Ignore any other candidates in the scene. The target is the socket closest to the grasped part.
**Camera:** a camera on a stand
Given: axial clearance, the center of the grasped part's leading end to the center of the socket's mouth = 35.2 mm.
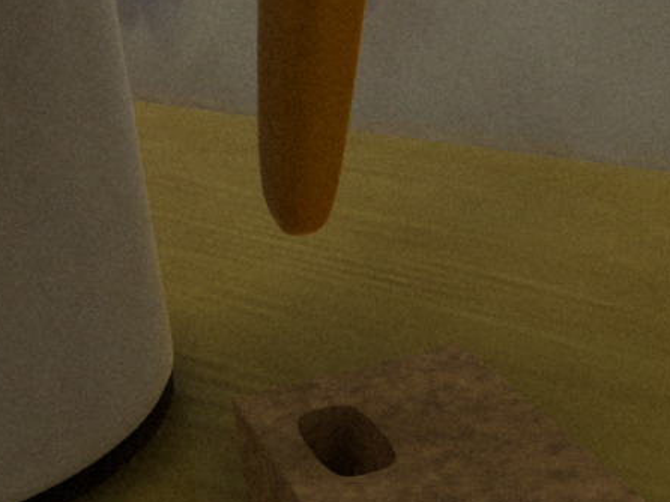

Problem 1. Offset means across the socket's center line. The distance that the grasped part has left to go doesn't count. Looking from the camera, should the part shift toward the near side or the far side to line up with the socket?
Near side

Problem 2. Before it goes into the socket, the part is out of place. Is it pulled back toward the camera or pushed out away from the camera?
Pushed out

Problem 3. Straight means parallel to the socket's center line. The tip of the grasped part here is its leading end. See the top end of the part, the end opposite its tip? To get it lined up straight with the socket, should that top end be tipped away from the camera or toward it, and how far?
Away from the camera, 3 degrees.

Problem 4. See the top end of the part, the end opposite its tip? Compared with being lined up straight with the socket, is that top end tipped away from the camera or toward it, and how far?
Toward the camera, 3 degrees.

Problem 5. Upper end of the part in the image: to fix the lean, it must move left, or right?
left

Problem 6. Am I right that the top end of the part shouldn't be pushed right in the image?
Yes
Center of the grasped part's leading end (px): (293, 228)
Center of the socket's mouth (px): (344, 439)
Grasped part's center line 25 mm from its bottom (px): (305, 57)
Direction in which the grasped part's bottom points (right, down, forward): [-0.05, 0.88, 0.47]
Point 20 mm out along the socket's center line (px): (332, 323)
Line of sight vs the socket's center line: 60 degrees
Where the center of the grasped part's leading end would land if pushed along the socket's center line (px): (317, 437)
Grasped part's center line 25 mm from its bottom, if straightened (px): (274, 56)
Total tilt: 10 degrees
